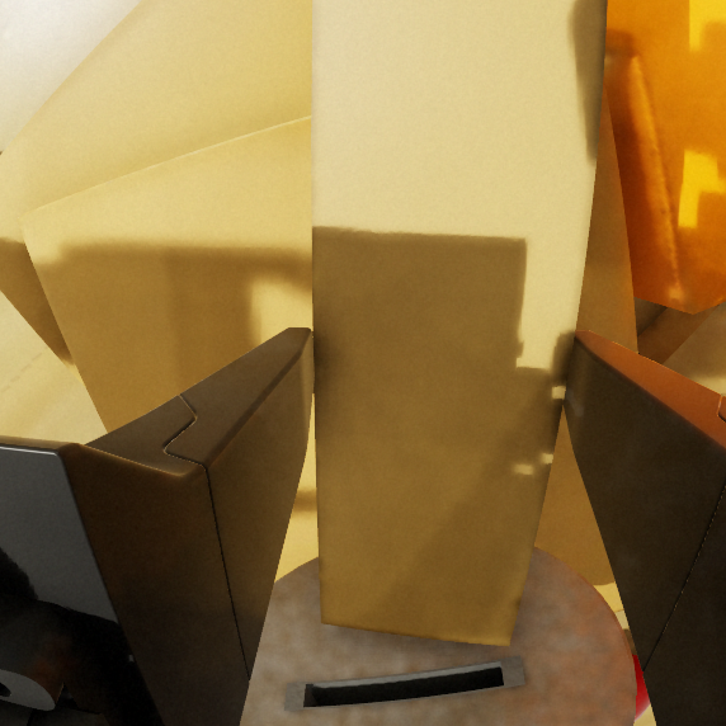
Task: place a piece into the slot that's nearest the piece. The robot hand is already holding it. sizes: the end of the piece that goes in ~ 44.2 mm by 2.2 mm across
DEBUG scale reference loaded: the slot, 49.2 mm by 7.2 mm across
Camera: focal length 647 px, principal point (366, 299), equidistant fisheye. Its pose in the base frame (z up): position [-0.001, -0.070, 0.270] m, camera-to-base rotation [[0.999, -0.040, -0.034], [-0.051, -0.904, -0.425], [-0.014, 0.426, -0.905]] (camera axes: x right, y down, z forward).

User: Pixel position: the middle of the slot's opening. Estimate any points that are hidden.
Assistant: (401, 687)

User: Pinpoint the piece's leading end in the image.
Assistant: (414, 635)

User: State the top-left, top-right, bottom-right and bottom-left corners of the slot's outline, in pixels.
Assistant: (305, 684), (500, 661), (503, 685), (303, 707)

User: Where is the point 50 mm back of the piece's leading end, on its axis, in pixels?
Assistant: (432, 470)

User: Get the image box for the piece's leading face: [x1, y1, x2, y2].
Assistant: [320, 616, 508, 649]

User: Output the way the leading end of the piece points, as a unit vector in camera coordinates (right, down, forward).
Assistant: [-0.02, 0.92, 0.38]

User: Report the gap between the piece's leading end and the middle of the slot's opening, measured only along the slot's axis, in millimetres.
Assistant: 14 mm

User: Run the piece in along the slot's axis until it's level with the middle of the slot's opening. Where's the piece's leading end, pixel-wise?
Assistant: (424, 665)

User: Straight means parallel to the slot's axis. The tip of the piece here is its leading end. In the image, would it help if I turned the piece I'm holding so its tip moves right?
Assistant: Yes

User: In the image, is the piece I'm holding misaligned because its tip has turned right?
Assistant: No

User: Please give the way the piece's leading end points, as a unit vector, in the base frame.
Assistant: [-0.07, -1.00, 0.05]

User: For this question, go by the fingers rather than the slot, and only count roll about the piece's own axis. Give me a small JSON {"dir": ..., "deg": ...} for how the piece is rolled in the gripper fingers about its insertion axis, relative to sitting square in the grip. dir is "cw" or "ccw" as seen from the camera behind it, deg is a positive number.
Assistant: {"dir": "cw", "deg": 10}

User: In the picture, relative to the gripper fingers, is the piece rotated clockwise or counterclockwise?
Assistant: It's rotated clockwise.

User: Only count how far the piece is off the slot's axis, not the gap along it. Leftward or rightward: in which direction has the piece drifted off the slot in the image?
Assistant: Rightward

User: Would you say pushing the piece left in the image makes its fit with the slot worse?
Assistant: No

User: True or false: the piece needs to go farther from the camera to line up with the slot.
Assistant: False

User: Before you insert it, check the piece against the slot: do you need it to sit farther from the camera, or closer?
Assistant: Closer

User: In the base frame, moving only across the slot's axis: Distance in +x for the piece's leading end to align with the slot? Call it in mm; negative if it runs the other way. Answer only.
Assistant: -6

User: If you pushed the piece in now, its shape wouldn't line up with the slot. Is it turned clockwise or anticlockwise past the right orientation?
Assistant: It's turned clockwise past it.

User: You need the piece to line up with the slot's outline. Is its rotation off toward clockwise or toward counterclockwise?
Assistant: It's off toward clockwise.

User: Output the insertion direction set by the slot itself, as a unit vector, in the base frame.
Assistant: [0.18, -0.98, 0.00]
